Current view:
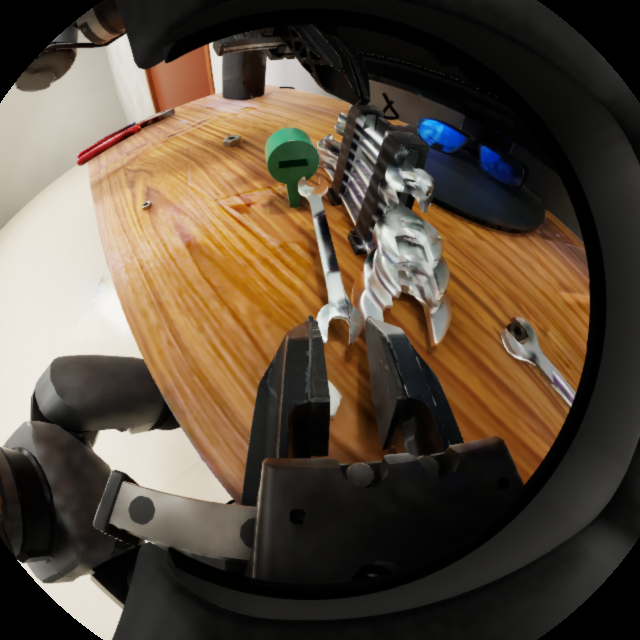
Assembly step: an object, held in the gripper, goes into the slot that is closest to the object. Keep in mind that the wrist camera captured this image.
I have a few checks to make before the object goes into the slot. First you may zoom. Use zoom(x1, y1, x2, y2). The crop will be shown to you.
zoom(230, 130, 350, 250)
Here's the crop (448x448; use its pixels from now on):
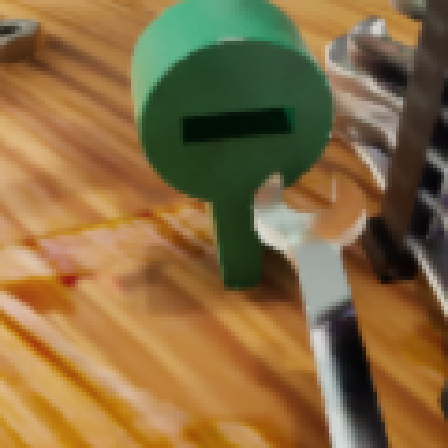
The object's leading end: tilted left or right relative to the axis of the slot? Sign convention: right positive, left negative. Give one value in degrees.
6
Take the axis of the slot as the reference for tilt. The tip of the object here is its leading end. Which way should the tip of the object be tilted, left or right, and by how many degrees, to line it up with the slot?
Left, 6 degrees
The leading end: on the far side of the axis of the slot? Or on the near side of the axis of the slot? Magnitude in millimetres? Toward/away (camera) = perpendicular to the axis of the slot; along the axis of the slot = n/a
Far side, 7.1 mm
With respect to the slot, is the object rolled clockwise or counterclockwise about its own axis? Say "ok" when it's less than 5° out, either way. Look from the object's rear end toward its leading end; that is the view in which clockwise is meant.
ok
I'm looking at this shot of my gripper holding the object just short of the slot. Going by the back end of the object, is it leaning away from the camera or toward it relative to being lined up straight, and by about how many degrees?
Away from the camera, 7°
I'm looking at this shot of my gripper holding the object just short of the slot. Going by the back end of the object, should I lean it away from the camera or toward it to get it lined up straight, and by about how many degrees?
Toward the camera, 7°
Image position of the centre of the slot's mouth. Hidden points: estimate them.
(238, 124)
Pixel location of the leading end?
(303, 179)
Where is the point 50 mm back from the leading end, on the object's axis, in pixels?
(355, 424)
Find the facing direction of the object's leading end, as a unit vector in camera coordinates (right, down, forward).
[-0.15, -0.93, 0.34]
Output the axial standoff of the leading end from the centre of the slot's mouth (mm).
12.2 mm
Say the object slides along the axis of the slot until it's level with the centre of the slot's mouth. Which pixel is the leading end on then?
(289, 144)
